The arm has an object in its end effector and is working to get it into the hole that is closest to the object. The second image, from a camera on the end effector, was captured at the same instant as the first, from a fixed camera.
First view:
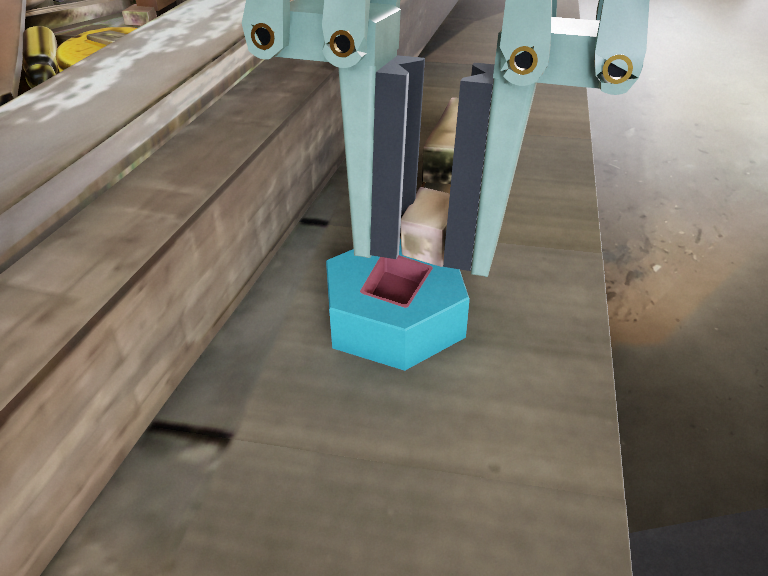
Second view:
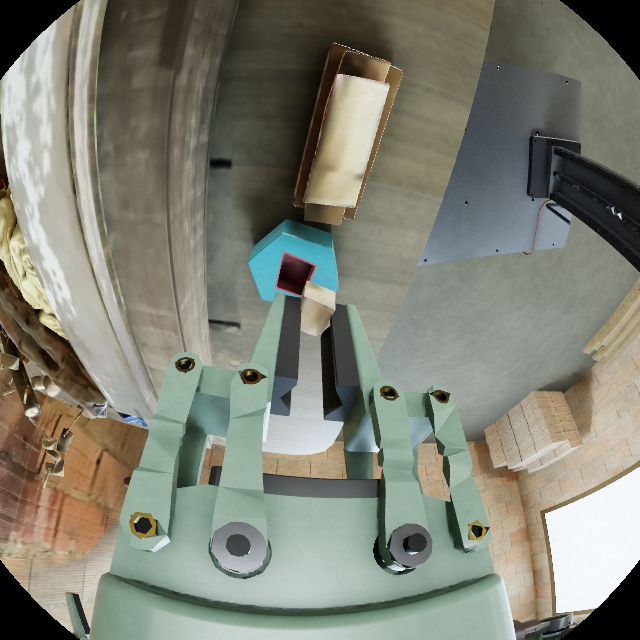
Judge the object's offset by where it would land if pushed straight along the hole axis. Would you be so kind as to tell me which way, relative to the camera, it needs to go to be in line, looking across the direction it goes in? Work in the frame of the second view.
Toward the camera
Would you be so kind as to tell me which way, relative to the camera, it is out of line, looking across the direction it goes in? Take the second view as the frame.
Away from the camera
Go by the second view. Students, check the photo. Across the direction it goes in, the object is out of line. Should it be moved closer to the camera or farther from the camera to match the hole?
Closer
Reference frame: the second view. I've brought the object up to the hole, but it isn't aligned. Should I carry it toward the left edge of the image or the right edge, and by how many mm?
The left edge, 11.1 mm
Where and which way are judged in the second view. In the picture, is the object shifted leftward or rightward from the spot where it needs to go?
It's shifted rightward.
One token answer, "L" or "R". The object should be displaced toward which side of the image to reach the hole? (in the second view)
L
